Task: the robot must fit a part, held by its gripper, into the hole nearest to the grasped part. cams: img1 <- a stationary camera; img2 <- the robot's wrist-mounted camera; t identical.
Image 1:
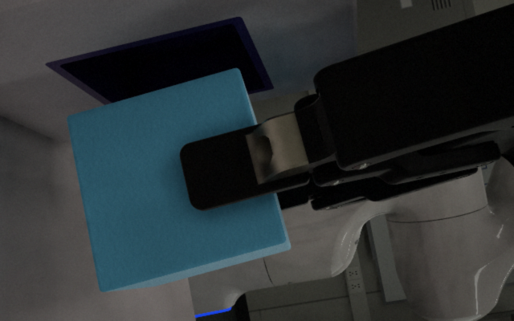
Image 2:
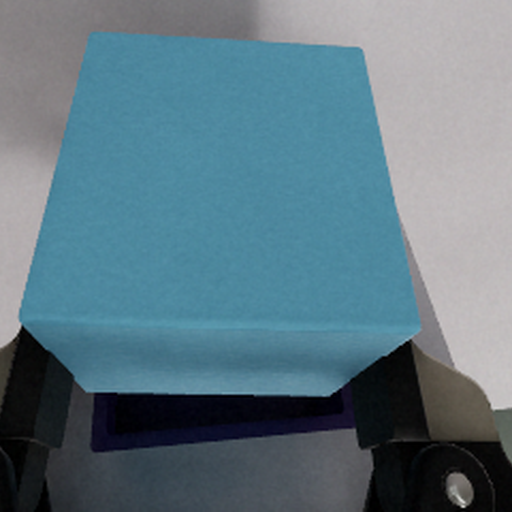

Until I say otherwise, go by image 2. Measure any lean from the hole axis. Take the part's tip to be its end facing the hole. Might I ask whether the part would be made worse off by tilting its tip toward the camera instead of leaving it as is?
No
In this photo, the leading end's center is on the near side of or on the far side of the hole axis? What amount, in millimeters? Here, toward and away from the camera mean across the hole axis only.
far side, 2.6 mm
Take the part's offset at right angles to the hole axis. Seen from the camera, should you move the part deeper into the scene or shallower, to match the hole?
Shallower
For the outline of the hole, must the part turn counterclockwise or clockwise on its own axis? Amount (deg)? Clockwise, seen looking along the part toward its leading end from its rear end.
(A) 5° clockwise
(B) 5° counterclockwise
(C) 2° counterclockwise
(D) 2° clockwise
B
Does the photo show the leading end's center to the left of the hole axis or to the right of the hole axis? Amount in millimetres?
left, 3.6 mm
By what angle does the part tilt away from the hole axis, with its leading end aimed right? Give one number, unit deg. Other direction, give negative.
1
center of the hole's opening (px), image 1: (174, 77)
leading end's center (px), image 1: (172, 115)
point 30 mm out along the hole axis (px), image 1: (183, 151)
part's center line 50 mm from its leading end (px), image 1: (202, 241)
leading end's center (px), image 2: (212, 272)
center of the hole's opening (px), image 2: (219, 304)
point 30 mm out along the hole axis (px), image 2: (230, 255)
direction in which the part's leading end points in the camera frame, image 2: [-0.08, 0.59, 0.80]
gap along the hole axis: 14.1 mm
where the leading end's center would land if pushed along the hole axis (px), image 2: (209, 294)
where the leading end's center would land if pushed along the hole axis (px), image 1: (168, 82)
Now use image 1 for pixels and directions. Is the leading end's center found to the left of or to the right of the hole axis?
left
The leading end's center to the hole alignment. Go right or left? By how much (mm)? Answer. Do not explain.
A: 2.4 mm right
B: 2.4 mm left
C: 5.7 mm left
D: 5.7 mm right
A
